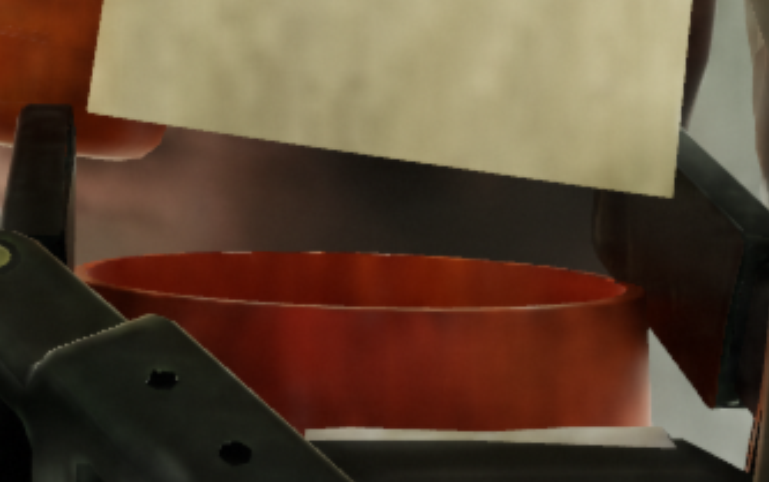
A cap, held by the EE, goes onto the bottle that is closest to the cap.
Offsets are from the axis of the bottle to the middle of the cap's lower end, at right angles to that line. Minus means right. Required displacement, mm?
-1.0 mm

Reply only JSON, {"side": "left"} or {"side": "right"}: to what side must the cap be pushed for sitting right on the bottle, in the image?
{"side": "right"}

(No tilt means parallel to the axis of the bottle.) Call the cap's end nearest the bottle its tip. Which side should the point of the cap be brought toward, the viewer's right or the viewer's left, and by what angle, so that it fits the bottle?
The viewer's right, 7°
